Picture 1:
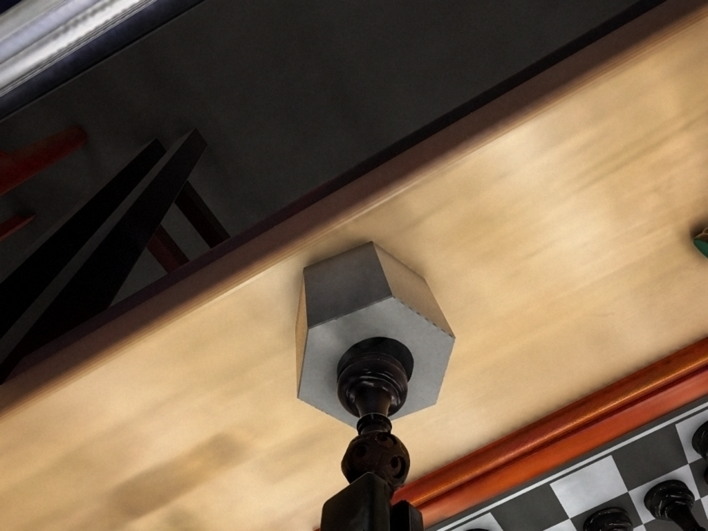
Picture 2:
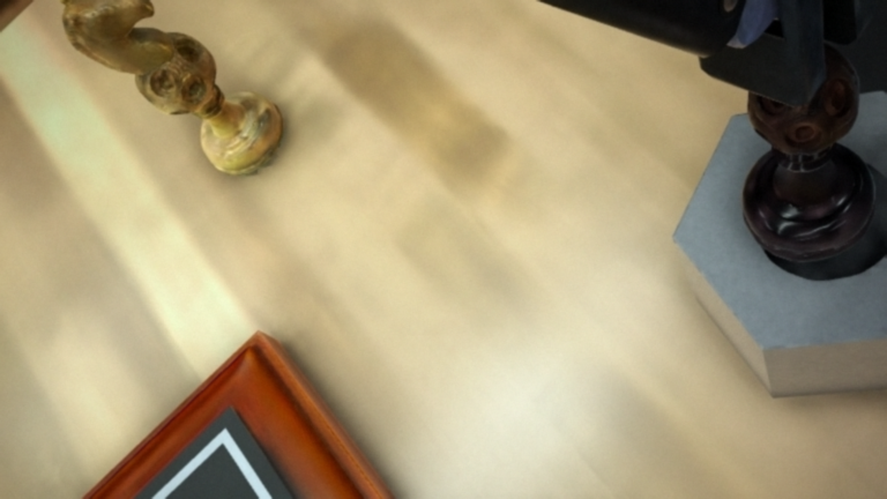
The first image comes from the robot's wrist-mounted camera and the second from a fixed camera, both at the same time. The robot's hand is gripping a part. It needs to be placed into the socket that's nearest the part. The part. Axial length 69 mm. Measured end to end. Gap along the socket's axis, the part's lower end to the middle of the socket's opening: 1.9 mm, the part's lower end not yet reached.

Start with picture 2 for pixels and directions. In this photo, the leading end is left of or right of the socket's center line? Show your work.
Leading end at (807, 209), socket at (824, 215)
Gap along the axis ≈ 1.9 mm
Pushed straight in, it lands at (808, 212)
Its miss has a component of 16.5 px left
Scale that way ≈ 4.66 px/mm
Offset = 16.5 / 4.66 = 3.5 mm
So: left
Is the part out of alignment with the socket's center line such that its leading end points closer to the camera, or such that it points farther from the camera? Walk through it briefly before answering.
If it were straight, the part would be seen about 23° from end-on
It's seen about 30° from end-on
Its rear end leans 30 - 23 = 7° farther from the camera, so its leading end points closer to the camera
So: closer
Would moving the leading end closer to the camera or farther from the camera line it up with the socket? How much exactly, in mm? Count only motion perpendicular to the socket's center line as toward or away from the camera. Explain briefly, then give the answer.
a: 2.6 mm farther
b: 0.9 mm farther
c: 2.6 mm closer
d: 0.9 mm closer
Picture 2: leading end at (807, 209), socket at (824, 215)
Picture 1: leading end at (372, 378), socket at (375, 369)
Let g be the gap along the axis, d the offset away from picture 2's camera, and s the offset to the right in picture 2
s ≈ -3.5 mm
In picture 2 it looks 1.5 mm out along the axis: 0.38 g + 0.93 d + 0.02 s = 1.5
In picture 1 it looks 3.3 mm out along the axis: 0.64 g - 0.37 d - 0.67 s = 3.3
Solving: g = 2.0 mm, d = 0.9 mm
So: d
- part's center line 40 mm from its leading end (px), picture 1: (374, 456)
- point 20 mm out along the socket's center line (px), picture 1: (384, 403)
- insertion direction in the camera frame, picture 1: [-0.12, -0.45, 0.89]
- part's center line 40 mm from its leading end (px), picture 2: (798, 107)
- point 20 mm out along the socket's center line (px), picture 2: (824, 180)
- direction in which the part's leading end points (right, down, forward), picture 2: [0.35, 0.46, 0.81]
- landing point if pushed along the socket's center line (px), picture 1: (371, 375)
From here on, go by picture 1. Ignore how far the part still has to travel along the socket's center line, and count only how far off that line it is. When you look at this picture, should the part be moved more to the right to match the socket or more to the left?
right
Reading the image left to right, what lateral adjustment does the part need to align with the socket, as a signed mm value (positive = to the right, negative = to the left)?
+2.5 mm
